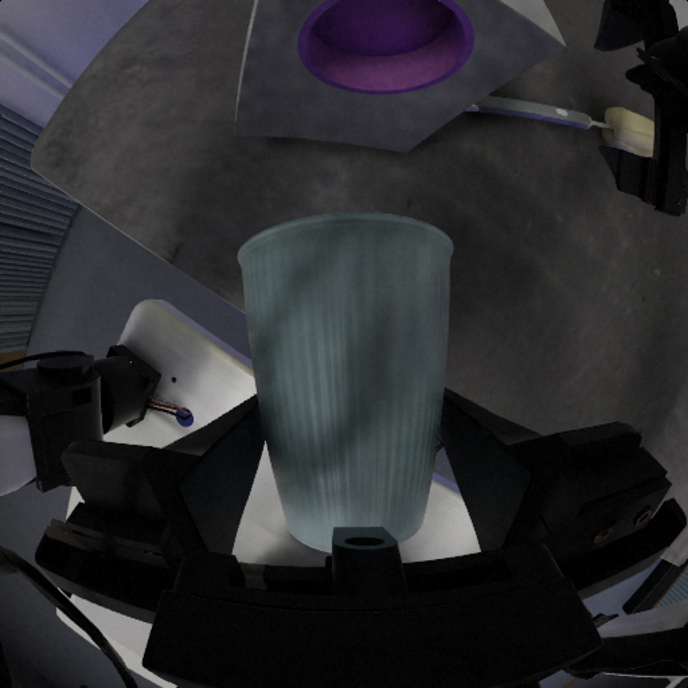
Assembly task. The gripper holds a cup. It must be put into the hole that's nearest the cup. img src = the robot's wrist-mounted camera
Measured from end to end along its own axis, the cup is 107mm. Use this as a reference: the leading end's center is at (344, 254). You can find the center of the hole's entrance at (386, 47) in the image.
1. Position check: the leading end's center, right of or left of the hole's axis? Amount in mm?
25.9 mm left

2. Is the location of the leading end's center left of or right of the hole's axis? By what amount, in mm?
25.9 mm left

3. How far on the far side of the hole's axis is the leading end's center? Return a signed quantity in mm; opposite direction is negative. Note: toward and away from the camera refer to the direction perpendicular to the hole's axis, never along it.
-12.7

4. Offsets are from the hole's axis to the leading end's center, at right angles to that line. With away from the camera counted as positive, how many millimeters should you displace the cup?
12.7 mm

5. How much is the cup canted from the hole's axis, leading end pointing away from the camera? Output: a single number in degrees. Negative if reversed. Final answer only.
+8

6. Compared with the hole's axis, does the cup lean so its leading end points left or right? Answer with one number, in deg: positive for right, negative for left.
-1
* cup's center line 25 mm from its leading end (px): (346, 318)
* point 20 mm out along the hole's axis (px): (390, 72)
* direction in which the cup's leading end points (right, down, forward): [-0.04, -1.00, 0.03]
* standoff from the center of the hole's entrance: 118.1 mm
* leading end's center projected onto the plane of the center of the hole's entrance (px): (333, 35)
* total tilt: 8°
